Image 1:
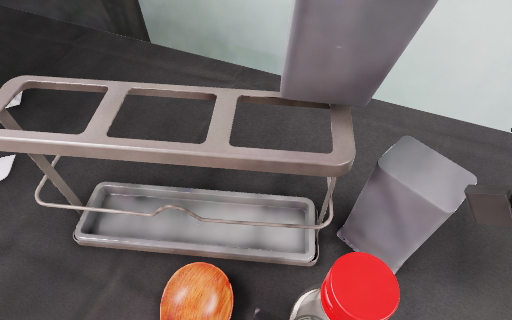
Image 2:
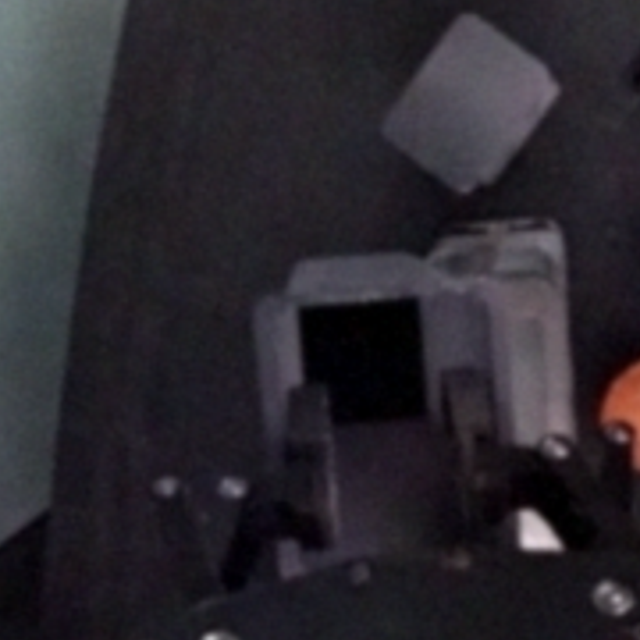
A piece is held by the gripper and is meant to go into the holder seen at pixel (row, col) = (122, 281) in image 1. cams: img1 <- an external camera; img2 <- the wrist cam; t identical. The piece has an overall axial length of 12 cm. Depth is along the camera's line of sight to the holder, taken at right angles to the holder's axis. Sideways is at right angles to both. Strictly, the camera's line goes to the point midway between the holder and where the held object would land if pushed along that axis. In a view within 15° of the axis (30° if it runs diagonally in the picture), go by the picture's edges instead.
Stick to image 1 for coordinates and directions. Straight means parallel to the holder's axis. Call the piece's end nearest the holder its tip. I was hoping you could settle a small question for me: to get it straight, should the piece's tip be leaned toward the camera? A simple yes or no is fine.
Yes
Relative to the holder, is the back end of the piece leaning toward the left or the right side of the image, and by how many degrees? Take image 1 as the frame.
Toward the right side, 5 degrees
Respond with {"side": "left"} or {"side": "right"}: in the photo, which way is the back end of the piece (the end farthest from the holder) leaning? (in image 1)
{"side": "right"}
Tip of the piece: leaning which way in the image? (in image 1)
Left
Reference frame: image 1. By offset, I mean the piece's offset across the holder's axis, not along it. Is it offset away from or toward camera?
Away
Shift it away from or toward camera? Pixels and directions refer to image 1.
Toward
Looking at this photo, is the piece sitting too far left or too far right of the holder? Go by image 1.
It's sitting too far right.
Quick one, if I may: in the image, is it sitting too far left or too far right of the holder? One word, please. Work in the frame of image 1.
right
